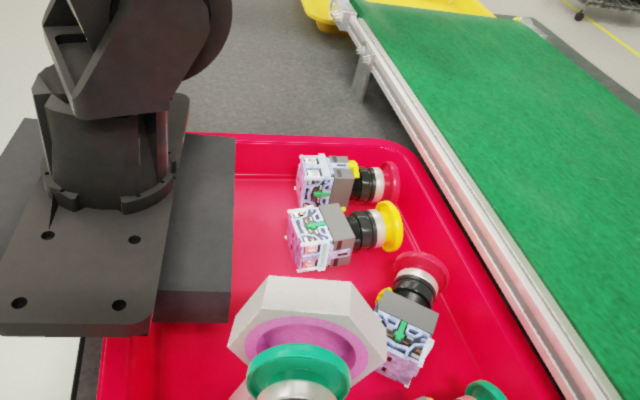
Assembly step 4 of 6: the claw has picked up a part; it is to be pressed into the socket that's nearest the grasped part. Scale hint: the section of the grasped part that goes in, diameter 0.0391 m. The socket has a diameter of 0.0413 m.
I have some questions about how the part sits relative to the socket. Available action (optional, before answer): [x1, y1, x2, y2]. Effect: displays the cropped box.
[180, 170, 410, 400]
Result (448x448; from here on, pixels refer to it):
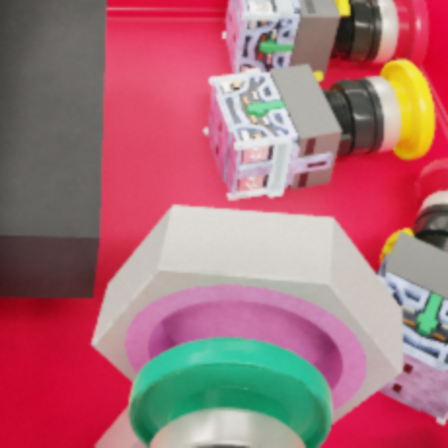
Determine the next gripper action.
Swing the part's rear end 4° left and 2° away from the camera, pivoting on its leading end. Move the part 1.9 mm right and 7.8 mm away from the camera. Then push it straight in.
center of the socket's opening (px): (244, 360)
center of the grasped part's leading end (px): (232, 385)
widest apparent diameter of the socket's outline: 196 px
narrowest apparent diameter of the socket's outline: 110 px
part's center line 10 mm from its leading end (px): (229, 432)
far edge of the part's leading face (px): (226, 433)
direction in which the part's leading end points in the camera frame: [0.02, -0.62, 0.79]
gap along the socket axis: 10.8 mm
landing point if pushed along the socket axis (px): (239, 337)
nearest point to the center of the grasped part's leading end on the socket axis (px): (238, 407)
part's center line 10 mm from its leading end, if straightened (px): (225, 432)
